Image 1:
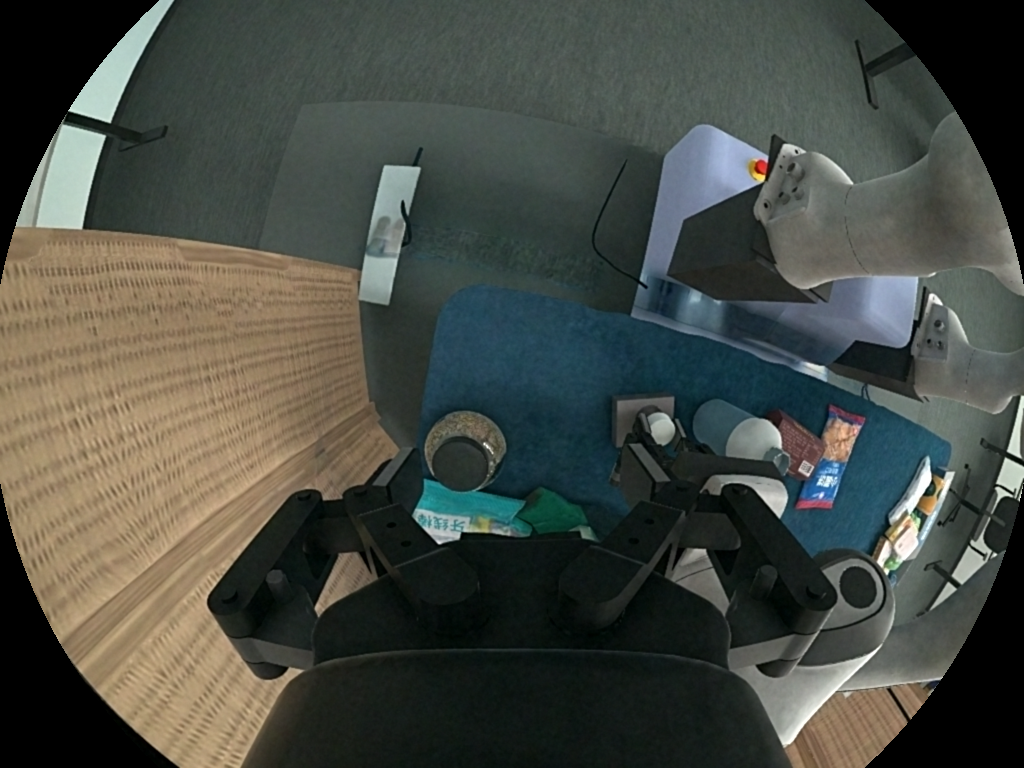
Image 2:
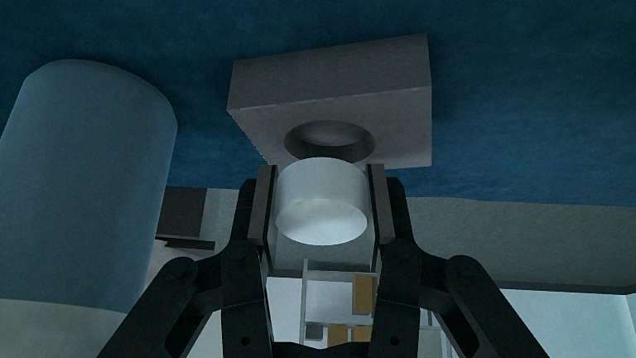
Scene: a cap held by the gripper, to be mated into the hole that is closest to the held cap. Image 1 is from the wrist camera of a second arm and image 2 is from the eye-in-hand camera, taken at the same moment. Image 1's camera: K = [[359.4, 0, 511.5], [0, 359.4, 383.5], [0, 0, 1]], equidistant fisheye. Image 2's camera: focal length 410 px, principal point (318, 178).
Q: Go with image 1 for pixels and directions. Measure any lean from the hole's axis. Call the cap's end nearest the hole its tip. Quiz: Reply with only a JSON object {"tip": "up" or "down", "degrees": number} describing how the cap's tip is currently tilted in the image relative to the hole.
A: {"tip": "up", "degrees": 12}

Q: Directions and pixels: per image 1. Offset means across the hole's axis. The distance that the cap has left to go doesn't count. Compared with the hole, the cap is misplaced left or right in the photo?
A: Right

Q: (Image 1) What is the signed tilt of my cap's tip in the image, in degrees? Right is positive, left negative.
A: 3°

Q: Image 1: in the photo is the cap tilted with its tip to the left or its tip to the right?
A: right
